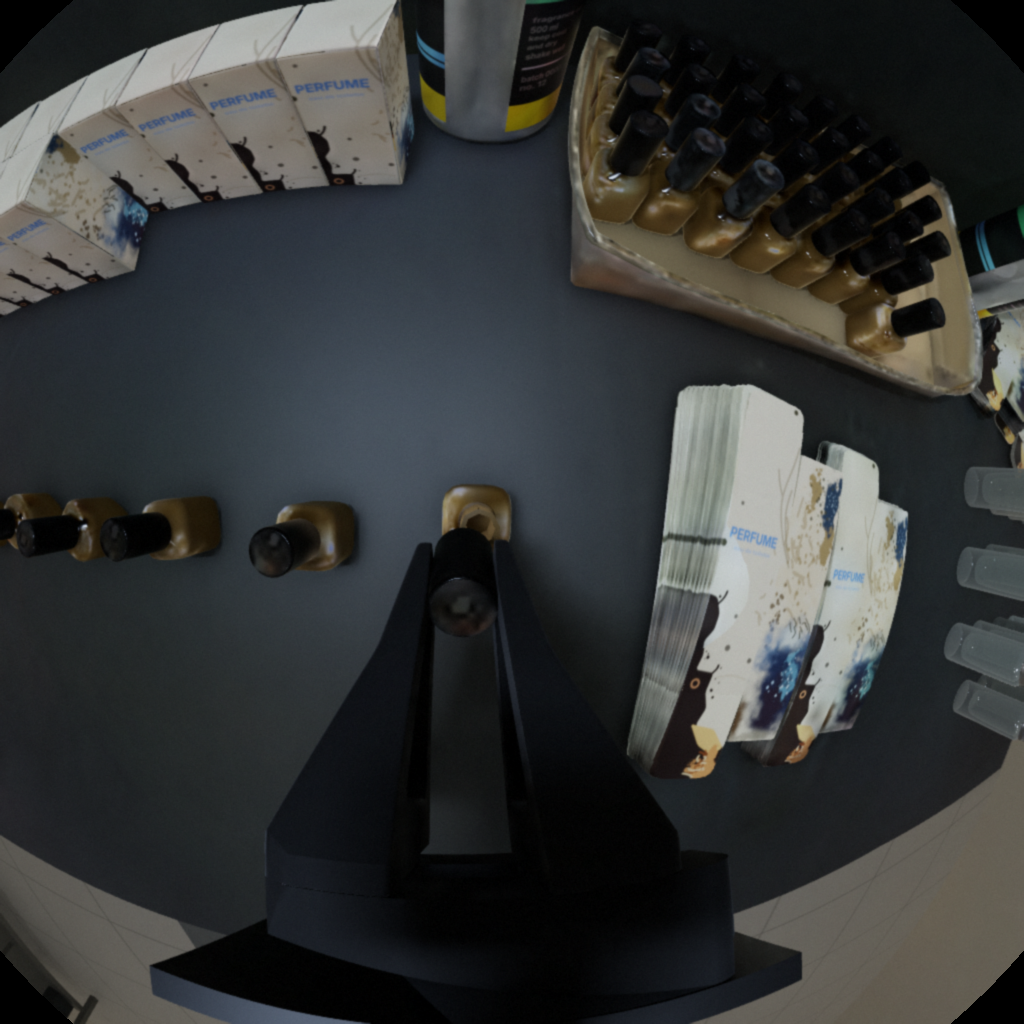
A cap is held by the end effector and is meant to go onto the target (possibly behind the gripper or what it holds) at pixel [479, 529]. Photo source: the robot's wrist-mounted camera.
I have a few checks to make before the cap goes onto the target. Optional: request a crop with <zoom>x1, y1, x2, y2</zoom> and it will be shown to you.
<zoom>380, 470, 530, 620</zoom>
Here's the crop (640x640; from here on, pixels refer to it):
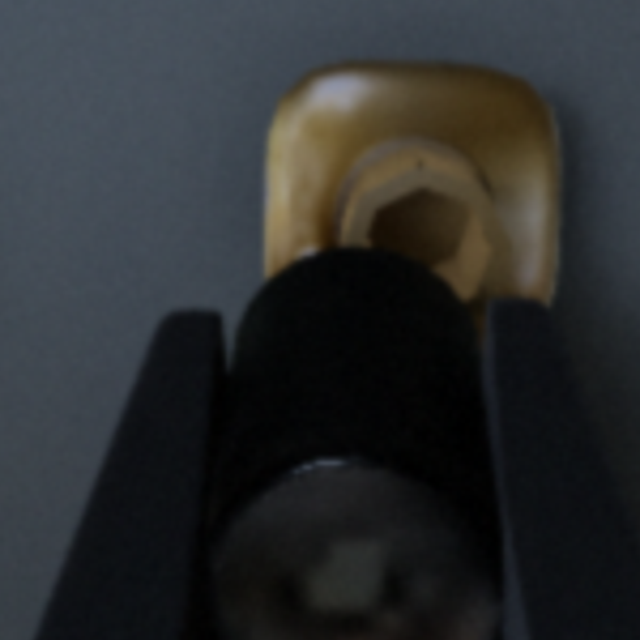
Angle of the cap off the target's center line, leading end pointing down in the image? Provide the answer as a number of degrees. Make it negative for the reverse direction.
-14
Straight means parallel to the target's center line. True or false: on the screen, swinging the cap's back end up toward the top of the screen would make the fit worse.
False
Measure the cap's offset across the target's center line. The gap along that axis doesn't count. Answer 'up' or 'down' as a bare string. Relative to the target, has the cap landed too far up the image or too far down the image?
down
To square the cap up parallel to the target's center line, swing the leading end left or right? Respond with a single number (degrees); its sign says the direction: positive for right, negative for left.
0
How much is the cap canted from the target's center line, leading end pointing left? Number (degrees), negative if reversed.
0
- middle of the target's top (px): [424, 252]
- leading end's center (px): [357, 357]
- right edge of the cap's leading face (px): [481, 356]
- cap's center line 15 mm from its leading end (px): [356, 462]
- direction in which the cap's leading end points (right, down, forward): [-0.09, -0.31, 0.95]
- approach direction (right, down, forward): [-0.10, -0.07, 0.99]
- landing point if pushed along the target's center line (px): [357, 332]
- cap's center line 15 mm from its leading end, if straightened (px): [356, 399]
